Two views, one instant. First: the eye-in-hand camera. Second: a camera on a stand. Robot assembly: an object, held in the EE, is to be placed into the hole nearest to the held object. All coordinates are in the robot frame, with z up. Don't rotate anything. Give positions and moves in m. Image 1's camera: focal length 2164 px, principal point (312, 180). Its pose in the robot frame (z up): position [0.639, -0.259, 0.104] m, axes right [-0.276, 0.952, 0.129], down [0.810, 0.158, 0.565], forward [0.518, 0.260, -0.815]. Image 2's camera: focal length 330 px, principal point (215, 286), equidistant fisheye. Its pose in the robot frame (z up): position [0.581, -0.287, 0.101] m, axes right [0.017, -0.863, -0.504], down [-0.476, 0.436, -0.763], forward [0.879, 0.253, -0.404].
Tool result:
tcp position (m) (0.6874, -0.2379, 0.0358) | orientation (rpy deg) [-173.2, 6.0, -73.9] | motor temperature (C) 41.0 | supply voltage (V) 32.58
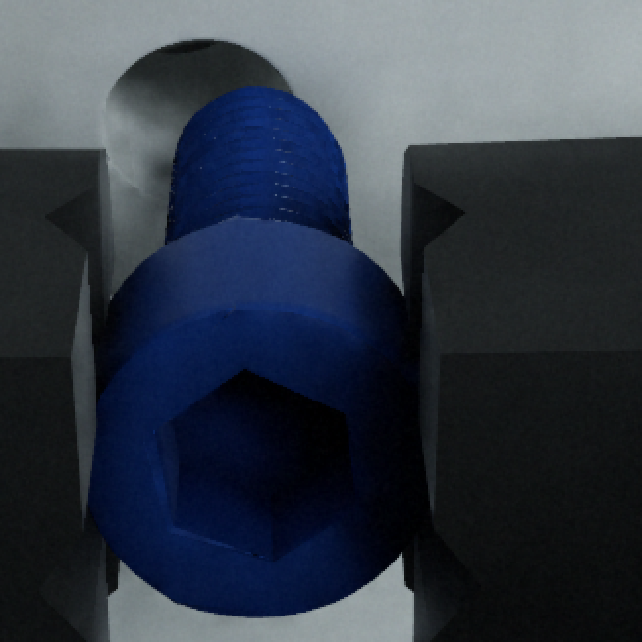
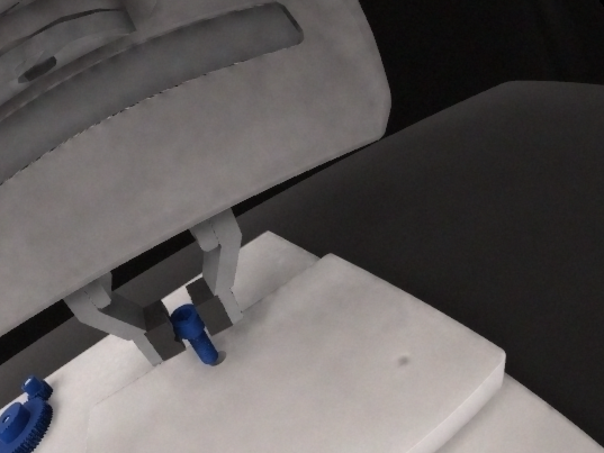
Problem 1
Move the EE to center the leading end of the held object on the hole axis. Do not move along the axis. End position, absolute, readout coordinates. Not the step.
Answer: (0.6865, -0.2409, 0.0358)
